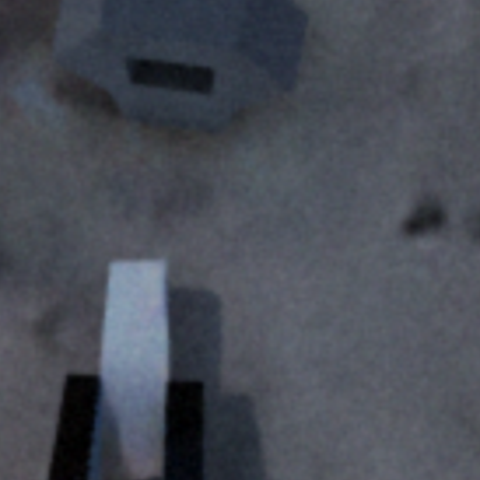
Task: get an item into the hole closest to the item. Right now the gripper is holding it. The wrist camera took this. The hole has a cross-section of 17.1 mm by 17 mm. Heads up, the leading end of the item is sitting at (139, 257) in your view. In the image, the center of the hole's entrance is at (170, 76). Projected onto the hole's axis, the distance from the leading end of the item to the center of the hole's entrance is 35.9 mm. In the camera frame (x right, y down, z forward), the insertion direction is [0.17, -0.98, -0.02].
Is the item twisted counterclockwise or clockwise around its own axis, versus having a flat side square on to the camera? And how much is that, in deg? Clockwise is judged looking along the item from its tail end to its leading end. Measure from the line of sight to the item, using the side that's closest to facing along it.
counterclockwise, 1.2 deg

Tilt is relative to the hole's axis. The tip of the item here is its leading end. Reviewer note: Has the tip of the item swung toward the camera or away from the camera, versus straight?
The tip has swung 6.0° toward the camera.

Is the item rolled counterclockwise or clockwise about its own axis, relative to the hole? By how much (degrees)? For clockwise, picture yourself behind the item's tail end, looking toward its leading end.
clockwise, 3.2 deg

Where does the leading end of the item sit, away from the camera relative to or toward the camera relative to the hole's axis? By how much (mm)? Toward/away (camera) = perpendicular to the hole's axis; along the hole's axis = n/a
Hard to tell from this view: somewhere between 10.0 mm toward and 1.0 mm away. I'd look again from closer, or from another side.

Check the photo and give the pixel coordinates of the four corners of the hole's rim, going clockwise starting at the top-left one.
(123, 56), (215, 68), (213, 94), (130, 83)

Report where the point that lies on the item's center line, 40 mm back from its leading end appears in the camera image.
(132, 460)

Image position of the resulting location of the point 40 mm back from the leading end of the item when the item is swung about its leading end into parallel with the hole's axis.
(103, 461)

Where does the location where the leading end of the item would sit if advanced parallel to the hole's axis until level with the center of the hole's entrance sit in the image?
(172, 73)
